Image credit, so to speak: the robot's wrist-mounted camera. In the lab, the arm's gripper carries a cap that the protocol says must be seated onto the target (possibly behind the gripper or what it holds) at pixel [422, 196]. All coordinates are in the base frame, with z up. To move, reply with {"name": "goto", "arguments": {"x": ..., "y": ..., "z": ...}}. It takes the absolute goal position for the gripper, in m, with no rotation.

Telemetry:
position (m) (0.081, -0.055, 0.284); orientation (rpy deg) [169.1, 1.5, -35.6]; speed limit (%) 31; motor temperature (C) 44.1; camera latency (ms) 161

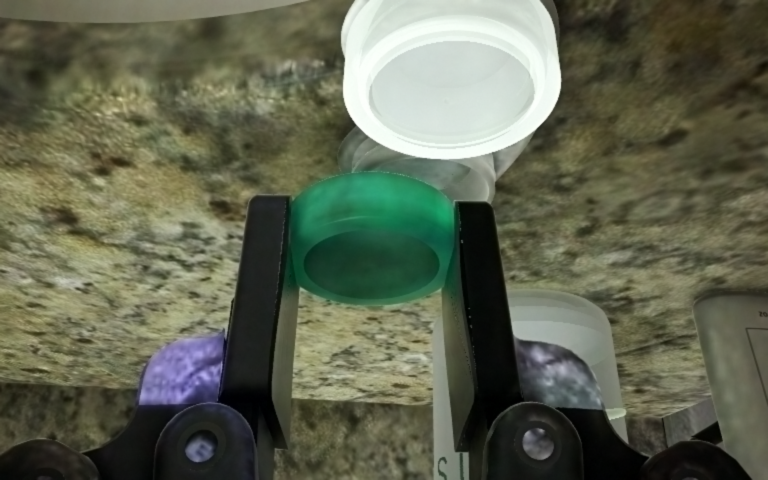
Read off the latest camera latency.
161 ms
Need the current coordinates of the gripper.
(0.081, -0.055, 0.284)
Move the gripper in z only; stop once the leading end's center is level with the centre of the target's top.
{"name": "goto", "arguments": {"x": 0.081, "y": -0.055, "z": 0.277}}
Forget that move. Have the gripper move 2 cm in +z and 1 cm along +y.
{"name": "goto", "arguments": {"x": 0.081, "y": -0.045, "z": 0.304}}
